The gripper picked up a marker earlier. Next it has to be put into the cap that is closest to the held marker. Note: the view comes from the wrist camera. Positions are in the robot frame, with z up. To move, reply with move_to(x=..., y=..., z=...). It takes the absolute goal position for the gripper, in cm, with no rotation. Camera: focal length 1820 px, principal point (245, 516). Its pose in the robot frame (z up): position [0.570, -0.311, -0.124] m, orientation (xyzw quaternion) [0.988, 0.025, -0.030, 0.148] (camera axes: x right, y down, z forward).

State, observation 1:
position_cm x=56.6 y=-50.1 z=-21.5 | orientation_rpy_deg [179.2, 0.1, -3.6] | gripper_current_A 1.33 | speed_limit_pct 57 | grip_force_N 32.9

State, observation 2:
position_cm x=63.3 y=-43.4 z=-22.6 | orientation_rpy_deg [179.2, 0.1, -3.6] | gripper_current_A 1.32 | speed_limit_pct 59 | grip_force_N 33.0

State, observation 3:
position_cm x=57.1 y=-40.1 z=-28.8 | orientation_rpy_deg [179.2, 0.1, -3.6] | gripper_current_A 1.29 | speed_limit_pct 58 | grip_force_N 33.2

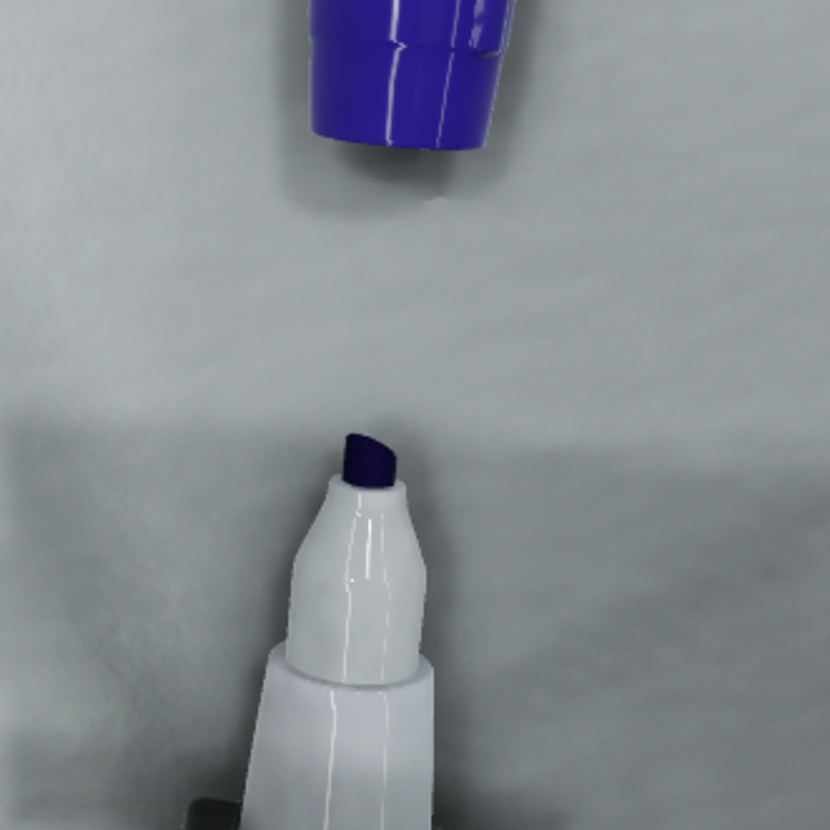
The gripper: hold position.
move_to(x=57.1, y=-40.1, z=-28.8)
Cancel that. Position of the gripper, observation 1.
x=56.6 y=-50.1 z=-21.5
